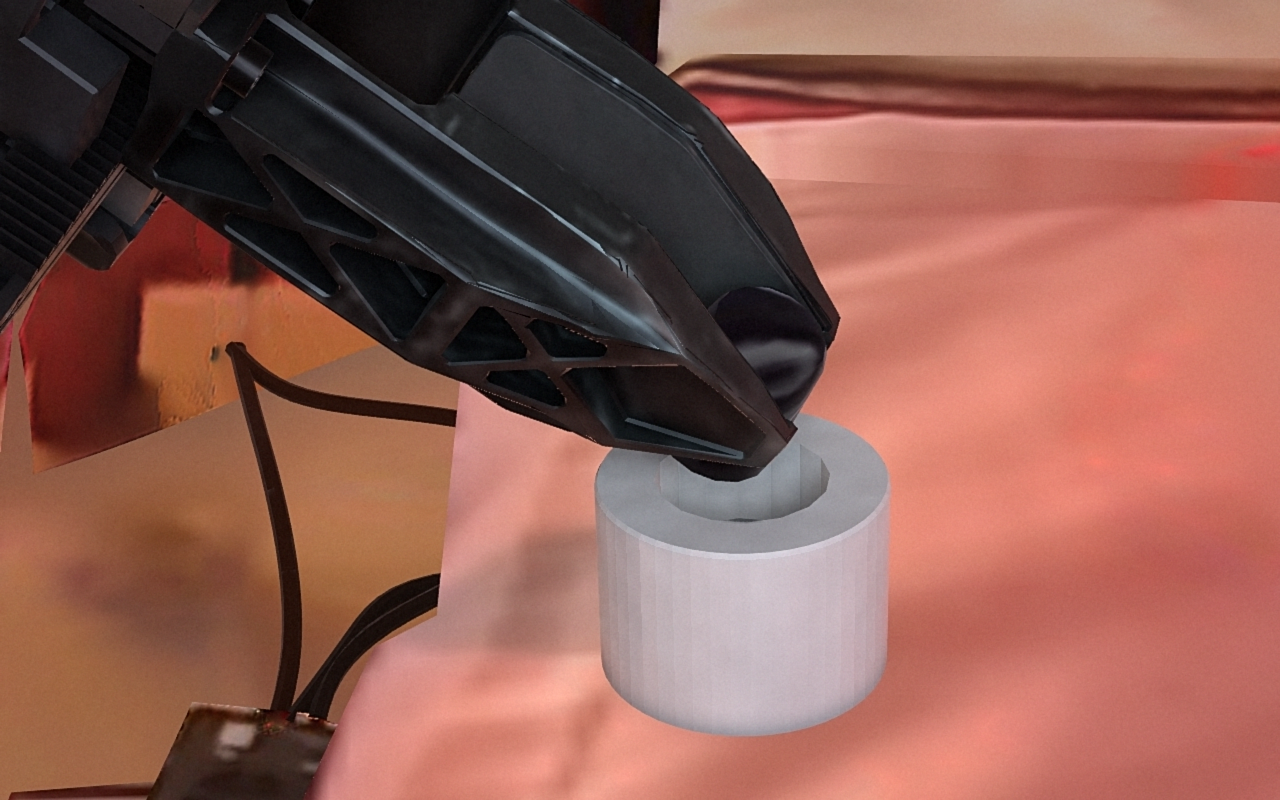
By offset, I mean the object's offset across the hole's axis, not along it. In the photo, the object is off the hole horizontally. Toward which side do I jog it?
The right side

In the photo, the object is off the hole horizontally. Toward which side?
The left side

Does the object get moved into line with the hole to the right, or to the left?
right

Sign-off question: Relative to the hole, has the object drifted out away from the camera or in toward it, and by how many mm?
Out away from the camera, 1.0 mm

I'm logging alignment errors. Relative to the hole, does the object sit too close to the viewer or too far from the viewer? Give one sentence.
It sits too far from the viewer.

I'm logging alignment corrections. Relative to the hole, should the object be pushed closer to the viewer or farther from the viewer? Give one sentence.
It should be pushed closer to the viewer.

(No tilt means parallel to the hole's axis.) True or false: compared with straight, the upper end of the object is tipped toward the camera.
True

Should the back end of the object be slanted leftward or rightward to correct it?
It should be slanted leftward.

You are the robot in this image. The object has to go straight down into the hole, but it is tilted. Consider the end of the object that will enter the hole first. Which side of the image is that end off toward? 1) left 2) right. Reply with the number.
1
